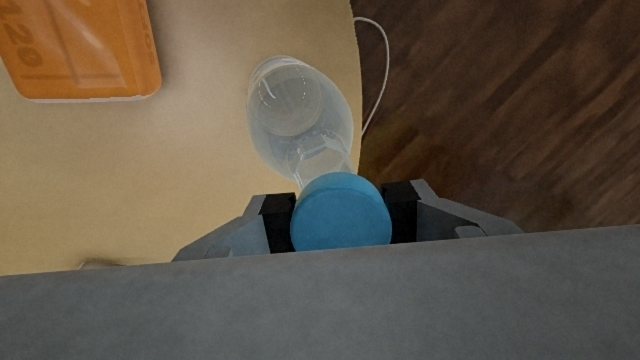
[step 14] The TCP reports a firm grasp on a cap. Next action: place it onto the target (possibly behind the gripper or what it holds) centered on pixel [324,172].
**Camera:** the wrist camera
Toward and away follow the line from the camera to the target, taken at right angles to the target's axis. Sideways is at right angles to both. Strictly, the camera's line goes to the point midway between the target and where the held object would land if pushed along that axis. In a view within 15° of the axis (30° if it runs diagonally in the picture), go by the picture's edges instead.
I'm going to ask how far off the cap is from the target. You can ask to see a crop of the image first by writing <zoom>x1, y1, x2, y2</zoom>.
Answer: <zoom>240, 120, 400, 280</zoom>
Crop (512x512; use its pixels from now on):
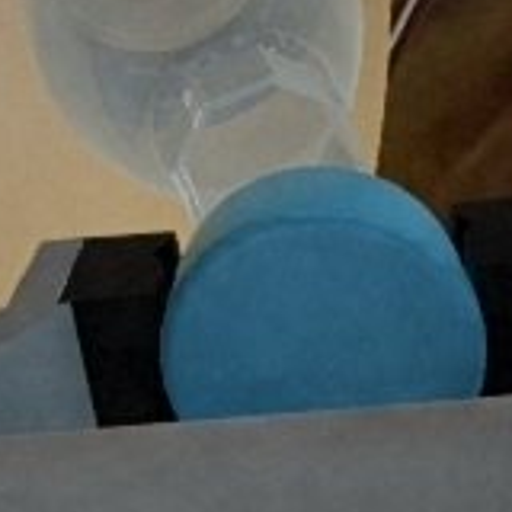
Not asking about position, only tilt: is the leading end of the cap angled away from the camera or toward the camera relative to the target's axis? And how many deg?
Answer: Away, 13.2°
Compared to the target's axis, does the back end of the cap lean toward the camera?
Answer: Yes
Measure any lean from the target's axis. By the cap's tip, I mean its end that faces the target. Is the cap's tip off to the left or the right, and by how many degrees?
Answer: The right, 8.9°
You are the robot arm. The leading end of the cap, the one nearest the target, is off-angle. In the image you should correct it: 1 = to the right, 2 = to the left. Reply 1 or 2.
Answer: 2
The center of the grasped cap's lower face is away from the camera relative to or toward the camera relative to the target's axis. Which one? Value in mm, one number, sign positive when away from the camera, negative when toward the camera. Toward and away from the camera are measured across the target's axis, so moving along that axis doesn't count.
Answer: +4
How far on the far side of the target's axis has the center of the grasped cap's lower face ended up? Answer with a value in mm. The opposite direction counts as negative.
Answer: +4
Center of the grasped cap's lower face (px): [318, 298]
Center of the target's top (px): [270, 169]
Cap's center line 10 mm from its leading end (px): [320, 340]
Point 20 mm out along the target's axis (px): [309, 243]
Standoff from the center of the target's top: 24 mm
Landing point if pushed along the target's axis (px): [271, 202]
